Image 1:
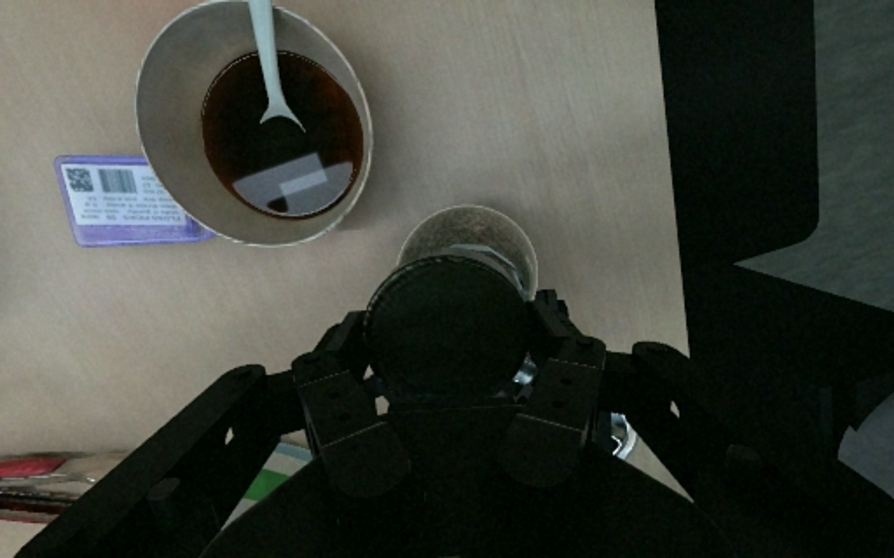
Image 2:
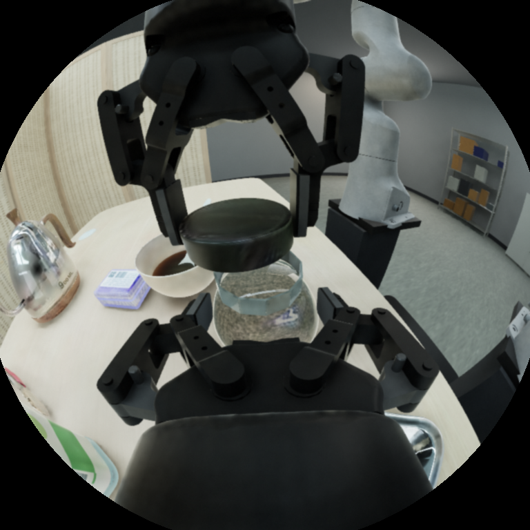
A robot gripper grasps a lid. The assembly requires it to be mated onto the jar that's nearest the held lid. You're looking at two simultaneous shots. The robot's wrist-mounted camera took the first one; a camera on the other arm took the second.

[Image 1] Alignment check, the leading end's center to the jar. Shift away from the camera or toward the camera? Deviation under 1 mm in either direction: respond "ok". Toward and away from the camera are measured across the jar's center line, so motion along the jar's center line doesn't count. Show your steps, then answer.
Image 1: leading end at [448, 321], jar at [468, 308]
Image 2: leading end at [239, 239], jar at [258, 267]
Let g be the gap along the axis, d the offset away from image 1's camera, and s the offset to the right in image 1
s ≈ -10.2 mm
In image 1 it looks 3.4 mm out along the axis: 0.37 g + 0.93 d + 0.07 s = 3.4
In image 2 it looks 18.4 mm out along the axis: 0.79 g - 0.61 d + 0.04 s = 18.4
Solving: g = 20.8 mm, d = -3.9 mm
So: away
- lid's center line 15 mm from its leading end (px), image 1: [449, 336]
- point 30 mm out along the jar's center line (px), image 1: [474, 334]
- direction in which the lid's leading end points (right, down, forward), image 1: [-0.03, -0.28, 0.96]
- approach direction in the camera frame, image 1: [-0.03, -0.28, 0.96]
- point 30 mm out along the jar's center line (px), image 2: [255, 227]
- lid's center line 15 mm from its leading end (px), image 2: [236, 217]
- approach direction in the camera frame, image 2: [0.04, 0.80, 0.60]
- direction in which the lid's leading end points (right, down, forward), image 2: [0.04, 0.80, 0.60]
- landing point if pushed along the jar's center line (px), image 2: [242, 265]
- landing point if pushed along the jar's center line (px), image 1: [447, 305]
